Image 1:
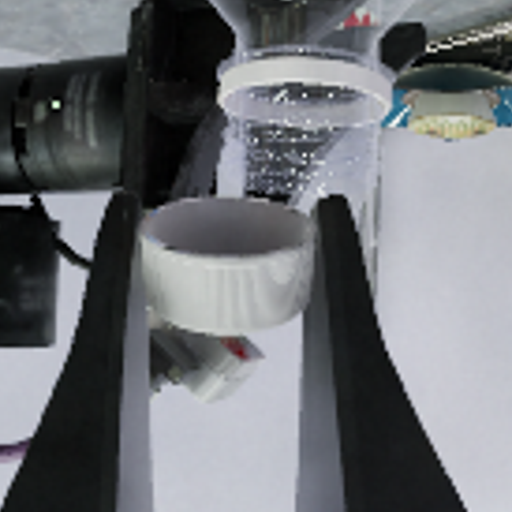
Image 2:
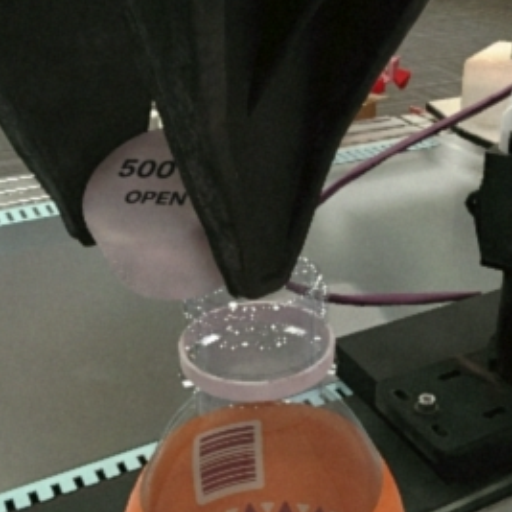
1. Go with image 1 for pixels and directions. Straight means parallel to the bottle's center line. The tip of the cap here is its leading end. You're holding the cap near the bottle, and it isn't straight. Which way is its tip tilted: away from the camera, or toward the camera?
toward
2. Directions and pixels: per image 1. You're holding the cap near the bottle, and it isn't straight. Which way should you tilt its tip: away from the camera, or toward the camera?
away
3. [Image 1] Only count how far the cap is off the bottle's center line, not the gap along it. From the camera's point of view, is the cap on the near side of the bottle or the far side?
The far side.
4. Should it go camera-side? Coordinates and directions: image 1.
Yes.
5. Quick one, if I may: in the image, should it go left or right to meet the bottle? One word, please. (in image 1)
right
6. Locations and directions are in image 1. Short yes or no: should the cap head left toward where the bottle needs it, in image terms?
No
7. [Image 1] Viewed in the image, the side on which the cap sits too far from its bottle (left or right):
Left
